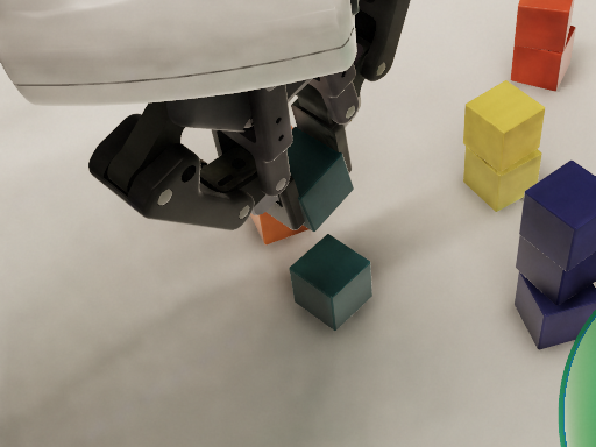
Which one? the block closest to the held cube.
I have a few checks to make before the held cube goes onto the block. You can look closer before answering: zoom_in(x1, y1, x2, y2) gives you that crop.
zoom_in(200, 100, 480, 380)
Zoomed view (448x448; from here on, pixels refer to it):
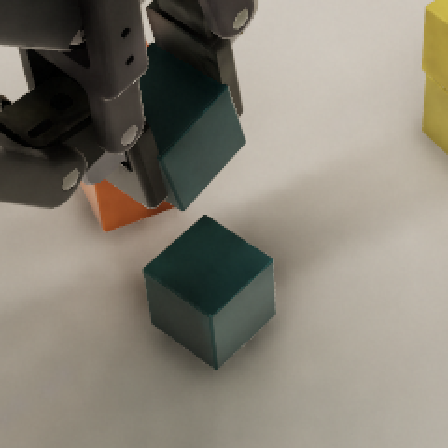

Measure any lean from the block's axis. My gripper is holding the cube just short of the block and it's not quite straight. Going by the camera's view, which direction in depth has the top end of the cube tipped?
Toward the camera

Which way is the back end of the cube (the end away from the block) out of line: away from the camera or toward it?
Toward it

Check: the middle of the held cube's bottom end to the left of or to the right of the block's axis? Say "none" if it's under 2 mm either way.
Left

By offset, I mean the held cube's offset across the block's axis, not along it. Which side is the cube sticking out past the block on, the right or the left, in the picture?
left

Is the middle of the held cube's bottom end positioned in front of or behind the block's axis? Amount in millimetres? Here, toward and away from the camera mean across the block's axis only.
9.1 mm behind

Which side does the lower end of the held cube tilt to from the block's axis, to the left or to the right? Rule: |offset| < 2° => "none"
Right

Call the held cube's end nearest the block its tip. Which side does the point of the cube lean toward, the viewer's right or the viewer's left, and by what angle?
The viewer's right, 9°

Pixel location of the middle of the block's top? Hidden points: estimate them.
(207, 263)

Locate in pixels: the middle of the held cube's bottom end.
(179, 154)

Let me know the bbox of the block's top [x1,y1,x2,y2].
[140, 211, 275, 317]

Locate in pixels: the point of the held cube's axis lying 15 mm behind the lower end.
(165, 121)

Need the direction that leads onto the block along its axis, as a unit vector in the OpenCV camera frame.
[0.10, 0.65, 0.75]

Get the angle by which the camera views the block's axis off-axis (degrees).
38

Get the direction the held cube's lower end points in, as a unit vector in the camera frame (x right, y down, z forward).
[0.23, 0.51, 0.83]

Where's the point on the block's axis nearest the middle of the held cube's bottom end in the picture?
(198, 179)

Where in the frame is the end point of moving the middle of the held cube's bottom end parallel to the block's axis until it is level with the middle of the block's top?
(190, 238)
